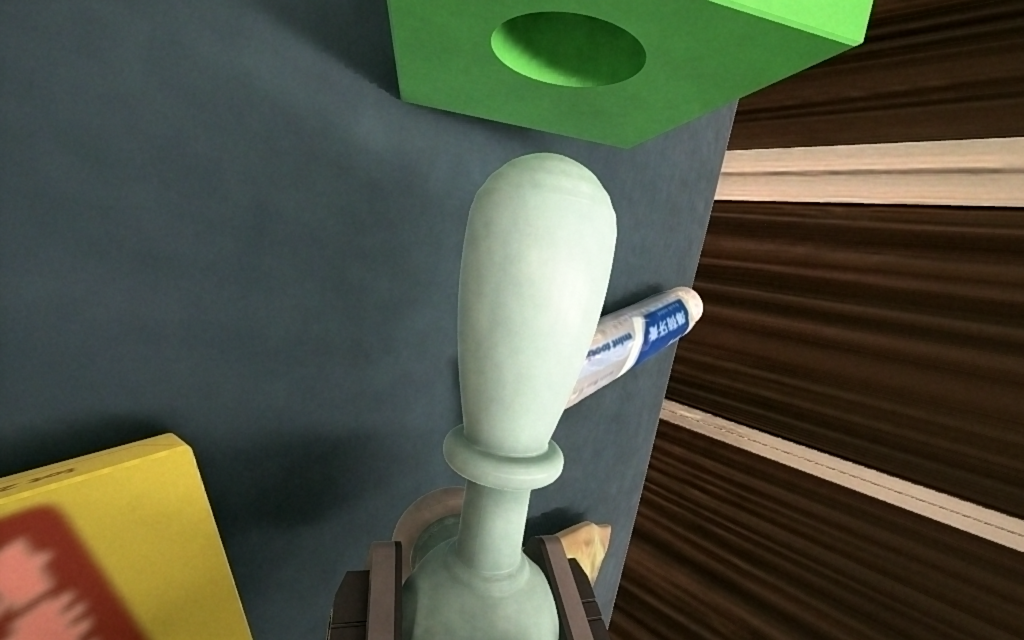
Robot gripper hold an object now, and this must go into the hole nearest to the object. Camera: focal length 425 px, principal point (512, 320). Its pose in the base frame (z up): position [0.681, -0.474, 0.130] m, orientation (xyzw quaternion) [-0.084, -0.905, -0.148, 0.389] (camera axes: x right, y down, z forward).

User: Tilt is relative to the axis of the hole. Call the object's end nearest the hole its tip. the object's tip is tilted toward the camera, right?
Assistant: no
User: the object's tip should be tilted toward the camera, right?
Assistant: yes
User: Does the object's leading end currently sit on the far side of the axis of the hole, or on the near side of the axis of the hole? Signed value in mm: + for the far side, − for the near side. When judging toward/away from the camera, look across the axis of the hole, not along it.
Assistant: -4.8
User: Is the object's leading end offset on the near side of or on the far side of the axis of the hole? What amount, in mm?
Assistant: near side, 4.8 mm
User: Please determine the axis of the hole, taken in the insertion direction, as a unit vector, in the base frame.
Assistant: [-0.25, -0.97, 0.00]
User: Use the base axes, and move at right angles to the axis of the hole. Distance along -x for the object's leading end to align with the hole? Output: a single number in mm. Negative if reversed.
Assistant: 3.4
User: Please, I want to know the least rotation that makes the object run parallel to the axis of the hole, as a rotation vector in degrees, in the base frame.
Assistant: [-1, 0, 3]
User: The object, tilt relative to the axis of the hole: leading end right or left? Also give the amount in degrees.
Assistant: right, 1°
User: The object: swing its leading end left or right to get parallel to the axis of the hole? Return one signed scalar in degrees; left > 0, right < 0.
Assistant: 1
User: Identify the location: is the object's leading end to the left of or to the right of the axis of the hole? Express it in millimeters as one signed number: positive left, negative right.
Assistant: -0.4
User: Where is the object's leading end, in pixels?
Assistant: (554, 156)
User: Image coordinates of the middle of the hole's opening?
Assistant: (567, 55)
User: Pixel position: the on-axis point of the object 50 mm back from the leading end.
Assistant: (514, 385)
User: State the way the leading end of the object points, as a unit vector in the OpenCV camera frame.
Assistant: [0.17, -0.98, -0.10]
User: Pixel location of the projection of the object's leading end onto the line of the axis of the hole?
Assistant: (552, 160)
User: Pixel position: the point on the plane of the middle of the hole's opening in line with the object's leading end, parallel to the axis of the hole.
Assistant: (571, 44)
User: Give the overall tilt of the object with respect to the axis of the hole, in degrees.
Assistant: 3°
